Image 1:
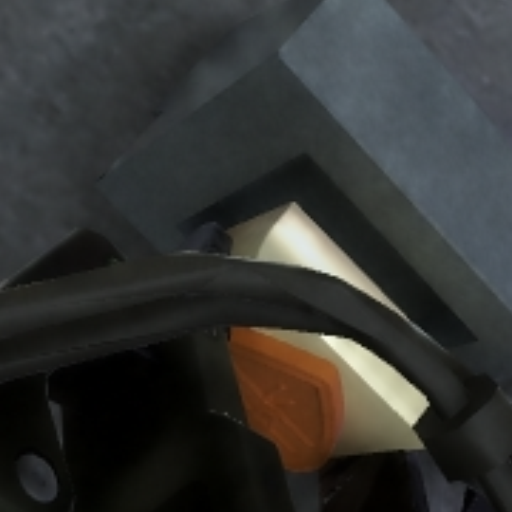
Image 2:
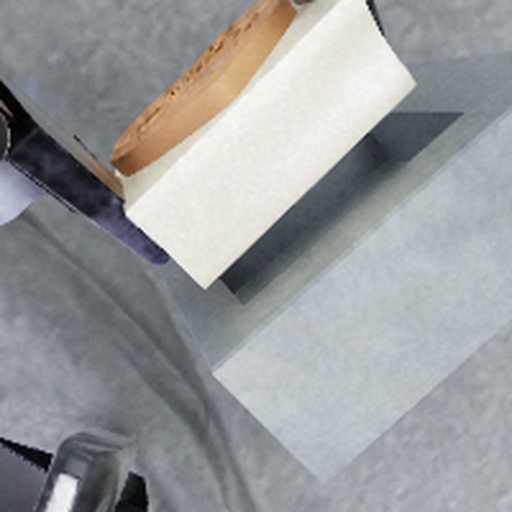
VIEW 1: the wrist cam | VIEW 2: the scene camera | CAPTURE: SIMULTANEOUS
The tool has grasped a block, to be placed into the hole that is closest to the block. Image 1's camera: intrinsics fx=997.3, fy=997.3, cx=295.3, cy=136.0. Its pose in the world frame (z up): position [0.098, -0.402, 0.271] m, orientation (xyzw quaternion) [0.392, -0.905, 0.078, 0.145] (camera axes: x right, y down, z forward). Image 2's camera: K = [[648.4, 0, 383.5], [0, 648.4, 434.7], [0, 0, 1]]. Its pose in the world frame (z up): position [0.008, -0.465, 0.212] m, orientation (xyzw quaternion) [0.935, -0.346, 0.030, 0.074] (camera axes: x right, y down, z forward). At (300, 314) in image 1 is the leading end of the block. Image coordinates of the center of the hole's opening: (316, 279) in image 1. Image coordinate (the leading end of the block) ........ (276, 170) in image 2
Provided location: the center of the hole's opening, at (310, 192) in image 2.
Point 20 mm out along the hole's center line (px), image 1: (270, 348)
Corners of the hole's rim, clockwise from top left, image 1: (174, 225), (305, 151), (480, 340), (325, 381)
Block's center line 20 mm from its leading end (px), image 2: (205, 83)
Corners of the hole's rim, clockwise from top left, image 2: (196, 252), (359, 111), (466, 111), (243, 306)
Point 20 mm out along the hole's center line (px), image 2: (248, 104)
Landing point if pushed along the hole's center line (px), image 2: (297, 198)
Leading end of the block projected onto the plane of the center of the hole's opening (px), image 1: (316, 290)
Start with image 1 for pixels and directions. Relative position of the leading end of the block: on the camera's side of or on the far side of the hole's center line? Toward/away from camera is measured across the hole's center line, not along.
Far side
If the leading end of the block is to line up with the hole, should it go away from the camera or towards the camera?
Towards
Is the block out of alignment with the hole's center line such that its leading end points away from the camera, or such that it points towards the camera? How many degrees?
Towards, 0.4°
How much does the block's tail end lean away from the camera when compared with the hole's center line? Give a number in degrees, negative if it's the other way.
0.4
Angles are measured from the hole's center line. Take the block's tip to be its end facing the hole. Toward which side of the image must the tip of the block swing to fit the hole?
Right
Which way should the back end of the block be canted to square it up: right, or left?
It should be canted left.
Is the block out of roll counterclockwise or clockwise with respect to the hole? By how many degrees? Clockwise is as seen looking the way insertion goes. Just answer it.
Clockwise, 3.2°
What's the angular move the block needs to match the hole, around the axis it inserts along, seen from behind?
3.2 degrees counterclockwise
